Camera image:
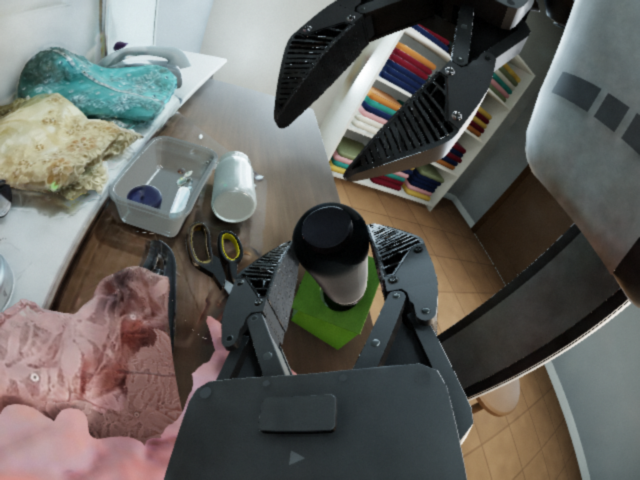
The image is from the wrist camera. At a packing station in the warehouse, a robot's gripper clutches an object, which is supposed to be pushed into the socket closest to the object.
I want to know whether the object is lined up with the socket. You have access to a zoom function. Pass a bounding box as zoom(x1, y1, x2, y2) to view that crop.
zoom(290, 200, 400, 310)
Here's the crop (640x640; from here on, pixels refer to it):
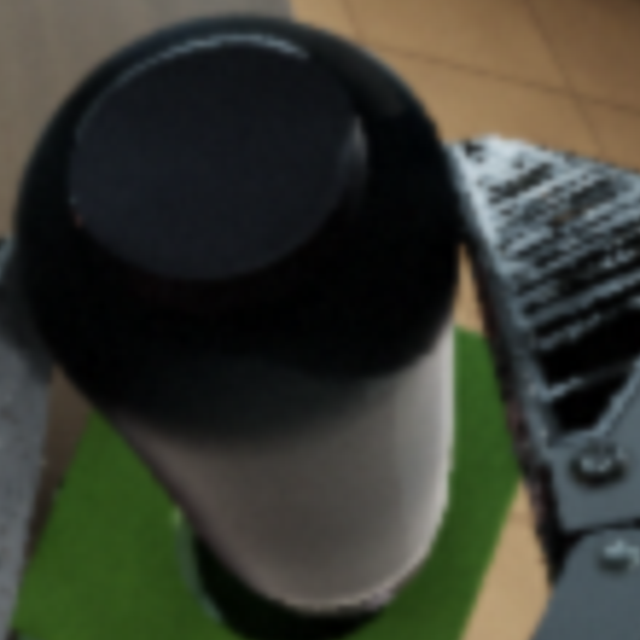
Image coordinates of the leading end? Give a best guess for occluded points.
(331, 514)
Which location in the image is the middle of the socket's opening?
(294, 526)
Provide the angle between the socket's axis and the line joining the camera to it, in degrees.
7 degrees
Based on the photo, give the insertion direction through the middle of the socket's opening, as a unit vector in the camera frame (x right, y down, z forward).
[0.14, 0.28, 0.95]
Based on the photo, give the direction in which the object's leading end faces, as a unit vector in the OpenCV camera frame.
[0.18, 0.43, 0.88]
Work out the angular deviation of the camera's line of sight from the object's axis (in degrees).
17 degrees
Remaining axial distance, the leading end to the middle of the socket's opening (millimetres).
Hard to tell when looking along the axis: about 0 to 12 mm. A look from the side would settle it.
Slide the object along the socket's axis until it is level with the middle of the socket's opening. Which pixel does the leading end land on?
(332, 517)
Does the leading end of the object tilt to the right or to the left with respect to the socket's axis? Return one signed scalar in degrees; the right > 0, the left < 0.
+3
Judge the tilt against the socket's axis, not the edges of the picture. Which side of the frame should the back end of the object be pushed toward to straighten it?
Right
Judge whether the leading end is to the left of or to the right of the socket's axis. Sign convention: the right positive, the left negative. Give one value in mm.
+6.7
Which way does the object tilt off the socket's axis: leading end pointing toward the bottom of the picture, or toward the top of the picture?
Down
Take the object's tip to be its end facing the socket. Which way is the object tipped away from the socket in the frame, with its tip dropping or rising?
dropping
